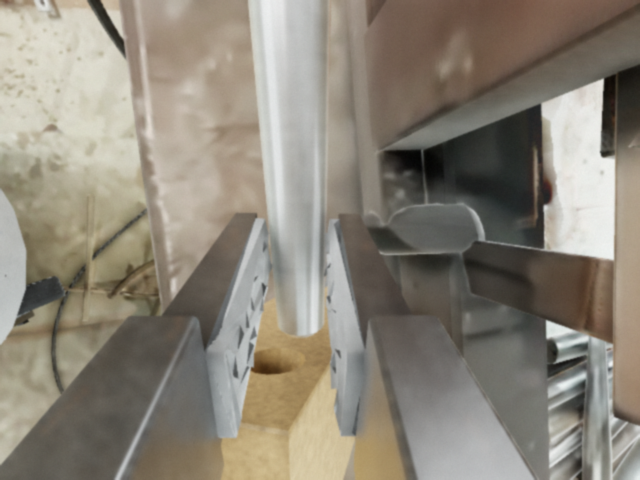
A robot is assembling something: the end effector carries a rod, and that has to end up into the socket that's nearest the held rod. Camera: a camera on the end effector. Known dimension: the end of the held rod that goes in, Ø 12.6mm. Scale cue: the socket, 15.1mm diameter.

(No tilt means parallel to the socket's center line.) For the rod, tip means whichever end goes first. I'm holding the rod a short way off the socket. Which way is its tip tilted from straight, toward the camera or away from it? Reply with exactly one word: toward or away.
away
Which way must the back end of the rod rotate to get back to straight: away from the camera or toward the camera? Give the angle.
Away from the camera, 14°
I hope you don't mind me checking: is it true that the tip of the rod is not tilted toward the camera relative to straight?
Yes
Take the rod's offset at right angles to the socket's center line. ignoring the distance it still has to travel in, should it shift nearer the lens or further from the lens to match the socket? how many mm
further from the lens, 3.3 mm
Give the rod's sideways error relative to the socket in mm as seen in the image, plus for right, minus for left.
+6.6 mm
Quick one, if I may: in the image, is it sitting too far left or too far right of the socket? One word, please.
right
